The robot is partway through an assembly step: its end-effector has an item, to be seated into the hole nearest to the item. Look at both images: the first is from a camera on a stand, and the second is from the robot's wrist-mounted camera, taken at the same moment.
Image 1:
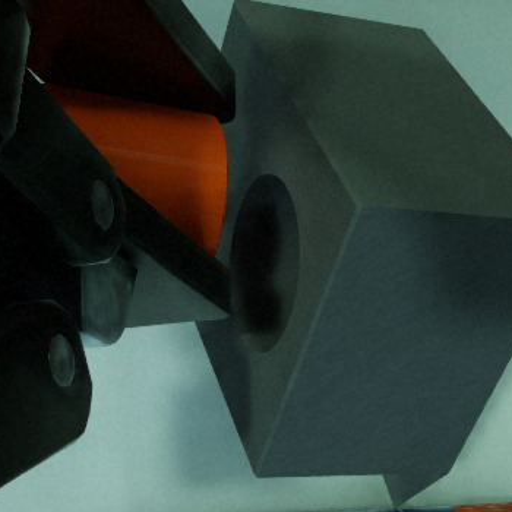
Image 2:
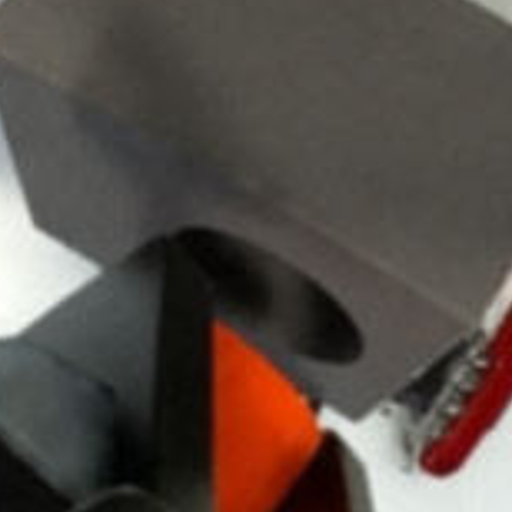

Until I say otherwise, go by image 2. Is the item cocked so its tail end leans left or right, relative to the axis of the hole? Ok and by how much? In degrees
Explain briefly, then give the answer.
Leading end at (220, 371)
10 mm back along its center line: (165, 443)
If it were straight, that would be at (171, 448)
The difference has a component of 7.6 px left
At about 9.3 px/mm, that's 7.6 / 9.3 = 0.8 mm
Its tail end leans asin(0.8 / 10) = 5° that way, so its leading end points right
Answer: 5° left

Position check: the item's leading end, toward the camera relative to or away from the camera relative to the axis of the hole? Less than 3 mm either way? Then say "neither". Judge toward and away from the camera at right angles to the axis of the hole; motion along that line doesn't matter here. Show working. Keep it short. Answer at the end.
Image 2: leading end at (220, 371), hole at (265, 299)
Image 1: leading end at (196, 208), hole at (261, 264)
Let g be the gap along the axis, d the offset away from image 2's camera, and s the offset to the right in image 2
s ≈ 0.0 mm
In image 2 it looks 9.3 mm out along the axis: 0.94 g + 0.34 d = 9.3
In image 1 it looks -7.5 mm across the axis (down is positive): 0.78 d + 0.63 s = -7.5
Solving: g = 13.4 mm, d = -9.6 mm
Answer: Toward

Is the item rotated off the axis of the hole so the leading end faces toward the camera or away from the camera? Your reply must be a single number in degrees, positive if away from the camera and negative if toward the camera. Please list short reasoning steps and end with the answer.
If it were straight, the item would be seen about 76° from end-on
It's seen about 74° from end-on
Its tail end leans 76 - 74 = 2° toward the camera, so its leading end points away from the camera
Answer: 2
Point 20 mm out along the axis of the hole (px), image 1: (139, 256)
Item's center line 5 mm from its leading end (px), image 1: (164, 203)
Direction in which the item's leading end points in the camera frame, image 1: [0.92, 0.08, 0.39]
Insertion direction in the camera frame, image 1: [0.91, 0.00, 0.42]
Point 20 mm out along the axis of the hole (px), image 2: (180, 433)
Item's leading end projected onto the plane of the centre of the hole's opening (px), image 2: (280, 275)
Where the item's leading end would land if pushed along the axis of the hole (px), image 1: (280, 215)

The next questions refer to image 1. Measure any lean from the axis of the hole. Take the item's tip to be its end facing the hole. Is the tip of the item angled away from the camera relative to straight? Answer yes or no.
no
